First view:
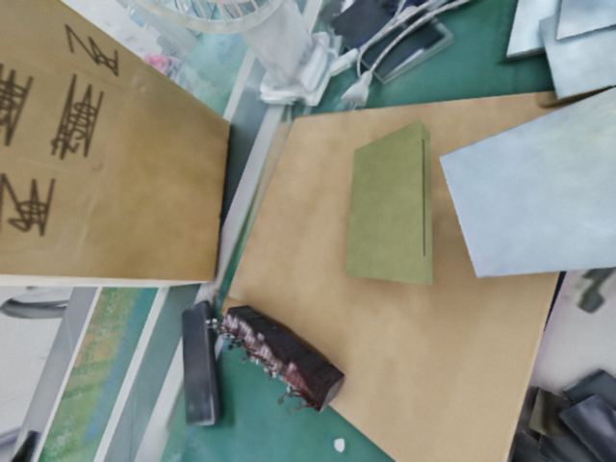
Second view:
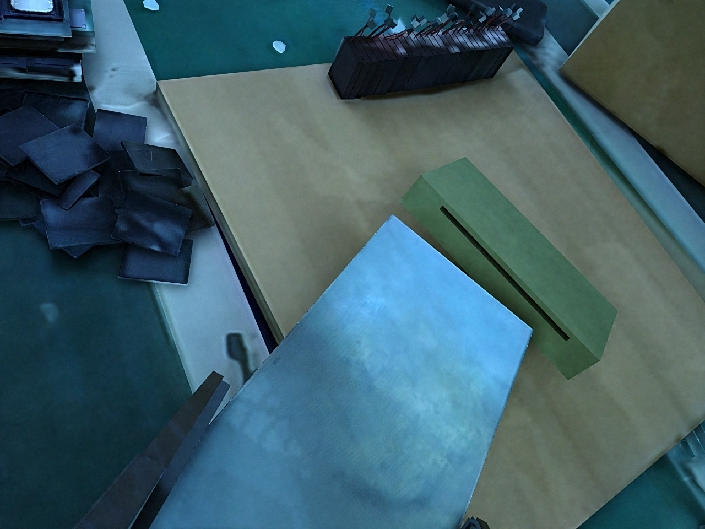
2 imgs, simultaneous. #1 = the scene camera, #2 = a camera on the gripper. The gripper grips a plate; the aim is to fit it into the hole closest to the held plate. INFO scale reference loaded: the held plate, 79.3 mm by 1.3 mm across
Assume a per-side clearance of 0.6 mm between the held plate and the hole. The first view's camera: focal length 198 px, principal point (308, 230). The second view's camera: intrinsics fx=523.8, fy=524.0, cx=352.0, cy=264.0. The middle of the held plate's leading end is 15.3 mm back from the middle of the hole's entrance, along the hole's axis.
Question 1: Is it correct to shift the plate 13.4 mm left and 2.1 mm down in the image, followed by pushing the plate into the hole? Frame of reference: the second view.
No. That move goes the wrong way. Tilt the plate's rear end 3° left and 15° up in the image, pivoting on its leading end. Shift the plate 13.4 mm right and 2.1 mm down in the image. Then guide it straight in.
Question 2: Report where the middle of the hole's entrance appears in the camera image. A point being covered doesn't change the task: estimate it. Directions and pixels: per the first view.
(423, 194)
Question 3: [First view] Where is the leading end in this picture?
(455, 210)
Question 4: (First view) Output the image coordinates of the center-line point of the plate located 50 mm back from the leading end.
(587, 178)
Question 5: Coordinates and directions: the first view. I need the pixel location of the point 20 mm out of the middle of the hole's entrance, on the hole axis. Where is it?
(461, 187)
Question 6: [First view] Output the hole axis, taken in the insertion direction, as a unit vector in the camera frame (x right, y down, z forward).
[-0.65, 0.08, 0.76]
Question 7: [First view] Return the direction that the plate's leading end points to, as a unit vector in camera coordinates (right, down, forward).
[-0.78, 0.24, 0.58]
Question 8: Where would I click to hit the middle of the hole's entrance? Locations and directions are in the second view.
(502, 271)
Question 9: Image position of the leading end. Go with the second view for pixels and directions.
(461, 272)
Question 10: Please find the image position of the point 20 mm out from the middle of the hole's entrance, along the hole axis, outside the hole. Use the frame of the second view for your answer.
(487, 287)
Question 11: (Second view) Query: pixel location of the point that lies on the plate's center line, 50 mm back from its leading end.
(417, 348)
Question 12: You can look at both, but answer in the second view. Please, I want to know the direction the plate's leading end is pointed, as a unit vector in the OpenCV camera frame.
[0.47, -0.55, 0.69]
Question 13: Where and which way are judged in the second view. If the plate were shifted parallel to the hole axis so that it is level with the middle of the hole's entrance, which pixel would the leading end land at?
(474, 261)
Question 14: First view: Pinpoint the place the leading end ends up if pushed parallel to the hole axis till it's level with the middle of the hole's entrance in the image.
(427, 214)
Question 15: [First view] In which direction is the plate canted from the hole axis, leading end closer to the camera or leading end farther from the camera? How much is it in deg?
Closer, 14°
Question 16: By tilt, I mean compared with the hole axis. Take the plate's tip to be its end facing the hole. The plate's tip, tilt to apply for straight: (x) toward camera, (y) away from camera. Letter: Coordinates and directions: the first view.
y
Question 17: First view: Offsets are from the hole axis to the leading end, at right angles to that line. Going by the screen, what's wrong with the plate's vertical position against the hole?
It's low
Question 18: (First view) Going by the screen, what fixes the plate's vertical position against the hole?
Bring it higher
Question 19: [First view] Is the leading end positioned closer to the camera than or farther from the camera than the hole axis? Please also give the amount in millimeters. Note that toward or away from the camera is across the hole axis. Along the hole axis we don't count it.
Farther, 2.3 mm
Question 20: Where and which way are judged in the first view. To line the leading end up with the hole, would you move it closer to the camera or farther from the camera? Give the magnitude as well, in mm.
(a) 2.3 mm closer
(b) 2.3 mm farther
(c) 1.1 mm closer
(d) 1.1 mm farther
a
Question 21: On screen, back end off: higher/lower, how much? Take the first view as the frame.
Higher, 7°
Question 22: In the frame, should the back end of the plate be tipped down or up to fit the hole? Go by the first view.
down
